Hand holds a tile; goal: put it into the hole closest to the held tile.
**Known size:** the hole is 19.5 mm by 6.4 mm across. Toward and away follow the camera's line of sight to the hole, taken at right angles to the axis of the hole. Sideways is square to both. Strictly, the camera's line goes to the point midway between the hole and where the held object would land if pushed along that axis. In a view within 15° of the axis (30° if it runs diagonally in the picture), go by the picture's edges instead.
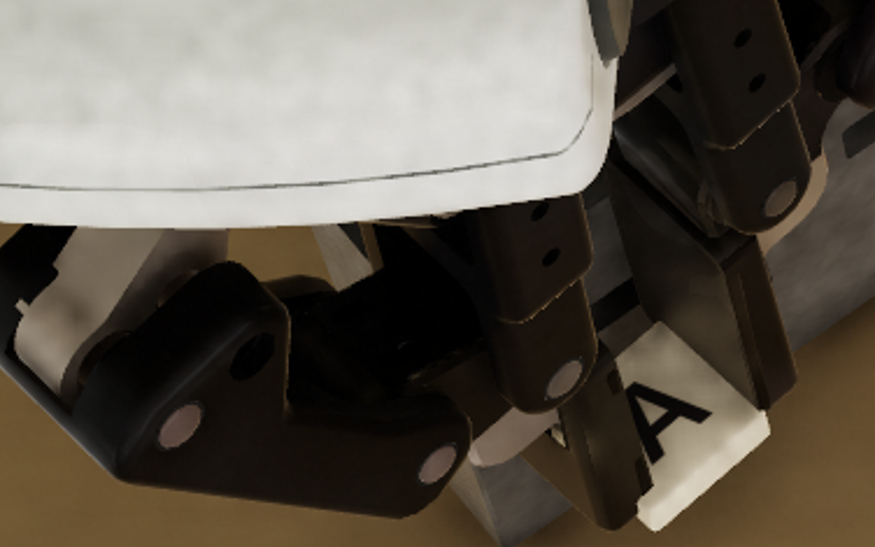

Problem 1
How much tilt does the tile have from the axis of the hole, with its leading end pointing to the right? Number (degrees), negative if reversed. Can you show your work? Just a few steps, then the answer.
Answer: Leading end at [606, 378]
10 mm back along its center line: [662, 428]
If it were straight, that would be at [654, 434]
The difference has a component of 9.5 px to the right
At about 8.49 px/mm, that's 9.5 / 8.49 = 1.1 mm
Its rear end leans asin(1.1 / 10) = 6° that way, so its leading end points to the left
Final answer: -6

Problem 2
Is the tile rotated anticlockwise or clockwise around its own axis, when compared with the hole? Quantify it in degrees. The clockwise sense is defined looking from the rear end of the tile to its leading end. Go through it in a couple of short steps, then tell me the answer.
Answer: Across its leading end, its midline runs from [547, 428] to [664, 328]
Matched to the hole, that would run from [547, 428] to [664, 328]
So it's rolled about 0°
Final answer: 0°

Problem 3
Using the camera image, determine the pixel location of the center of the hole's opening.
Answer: [633, 292]

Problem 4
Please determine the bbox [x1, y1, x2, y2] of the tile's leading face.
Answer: [543, 316, 668, 440]

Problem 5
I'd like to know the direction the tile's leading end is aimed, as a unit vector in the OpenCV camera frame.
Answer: [-0.66, -0.60, 0.45]

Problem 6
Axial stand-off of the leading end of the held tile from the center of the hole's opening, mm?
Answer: 7.1 mm

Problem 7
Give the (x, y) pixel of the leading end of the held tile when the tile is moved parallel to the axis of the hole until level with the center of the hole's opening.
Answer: [572, 338]
